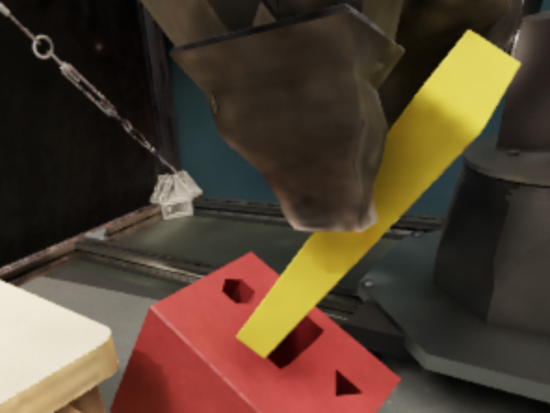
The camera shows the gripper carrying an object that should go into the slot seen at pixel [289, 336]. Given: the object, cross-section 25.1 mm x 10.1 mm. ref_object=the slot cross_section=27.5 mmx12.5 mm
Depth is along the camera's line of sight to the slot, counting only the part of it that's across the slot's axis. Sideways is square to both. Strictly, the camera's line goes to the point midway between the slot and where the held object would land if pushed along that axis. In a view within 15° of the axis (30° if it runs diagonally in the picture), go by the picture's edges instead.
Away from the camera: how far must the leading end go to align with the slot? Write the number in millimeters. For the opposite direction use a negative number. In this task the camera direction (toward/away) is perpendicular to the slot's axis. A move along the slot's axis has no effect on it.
10
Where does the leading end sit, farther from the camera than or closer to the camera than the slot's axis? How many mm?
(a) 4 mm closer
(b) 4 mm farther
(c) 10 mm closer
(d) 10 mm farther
c
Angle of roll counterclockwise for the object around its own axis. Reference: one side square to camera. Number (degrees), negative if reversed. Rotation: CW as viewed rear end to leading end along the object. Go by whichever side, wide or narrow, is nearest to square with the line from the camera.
2
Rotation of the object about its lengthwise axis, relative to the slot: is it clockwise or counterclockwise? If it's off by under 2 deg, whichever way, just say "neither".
Counterclockwise
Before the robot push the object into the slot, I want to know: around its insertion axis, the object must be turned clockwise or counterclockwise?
Clockwise
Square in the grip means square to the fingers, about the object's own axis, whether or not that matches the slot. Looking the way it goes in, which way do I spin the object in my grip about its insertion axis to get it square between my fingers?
Clockwise
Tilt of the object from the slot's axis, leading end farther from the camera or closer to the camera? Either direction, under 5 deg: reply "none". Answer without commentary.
Farther
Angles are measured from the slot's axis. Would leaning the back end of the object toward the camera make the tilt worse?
Yes
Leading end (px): (270, 320)
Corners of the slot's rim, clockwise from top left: (250, 341), (296, 306), (325, 331), (281, 371)
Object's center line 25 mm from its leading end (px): (311, 270)
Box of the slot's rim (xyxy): [250, 306, 325, 371]
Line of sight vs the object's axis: 38 deg
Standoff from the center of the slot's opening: 9 mm
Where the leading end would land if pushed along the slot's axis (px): (256, 340)
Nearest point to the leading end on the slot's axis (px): (304, 317)
